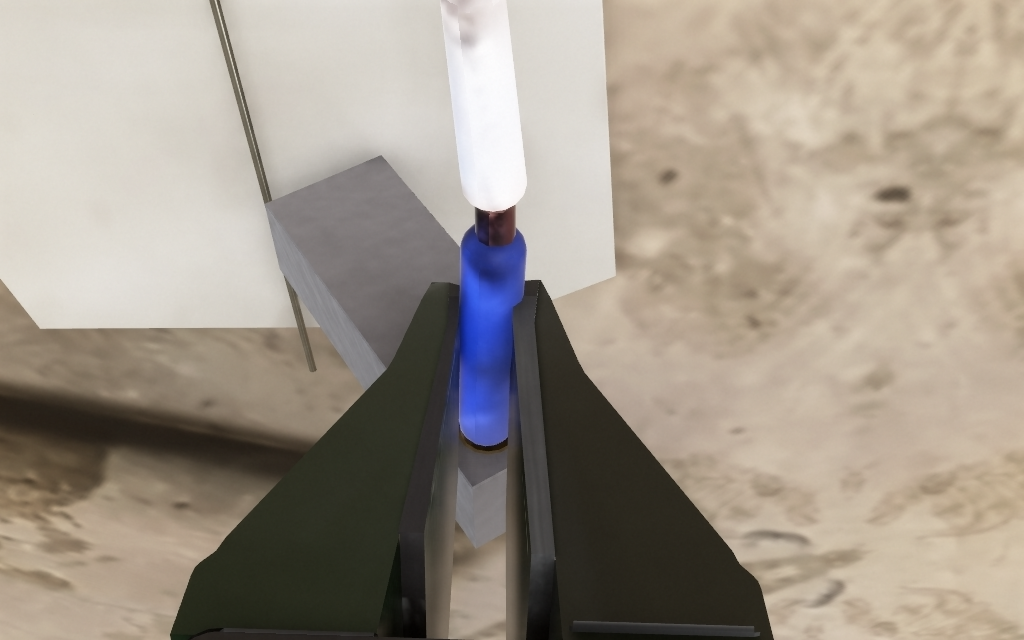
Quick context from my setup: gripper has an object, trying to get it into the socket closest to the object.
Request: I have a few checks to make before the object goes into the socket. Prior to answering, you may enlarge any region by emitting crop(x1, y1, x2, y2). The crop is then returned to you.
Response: crop(310, 240, 590, 520)
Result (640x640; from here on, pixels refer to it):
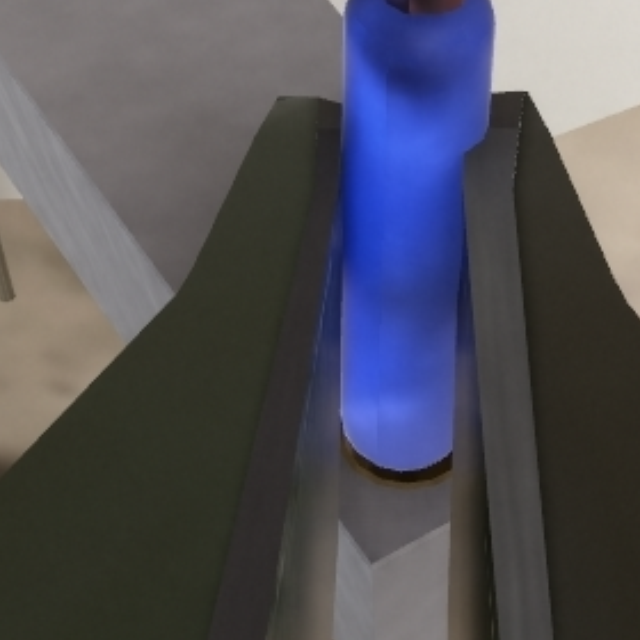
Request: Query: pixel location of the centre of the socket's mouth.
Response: (411, 425)
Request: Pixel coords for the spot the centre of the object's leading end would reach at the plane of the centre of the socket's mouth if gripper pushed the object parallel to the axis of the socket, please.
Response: (406, 472)
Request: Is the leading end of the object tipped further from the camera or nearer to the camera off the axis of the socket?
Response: Further
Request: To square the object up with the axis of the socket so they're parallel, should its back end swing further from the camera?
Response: Yes
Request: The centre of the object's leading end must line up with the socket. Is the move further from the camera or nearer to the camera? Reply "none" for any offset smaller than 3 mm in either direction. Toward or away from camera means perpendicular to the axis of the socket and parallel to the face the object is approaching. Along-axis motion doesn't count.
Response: Further
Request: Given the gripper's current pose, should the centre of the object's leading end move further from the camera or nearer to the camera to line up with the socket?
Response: Further
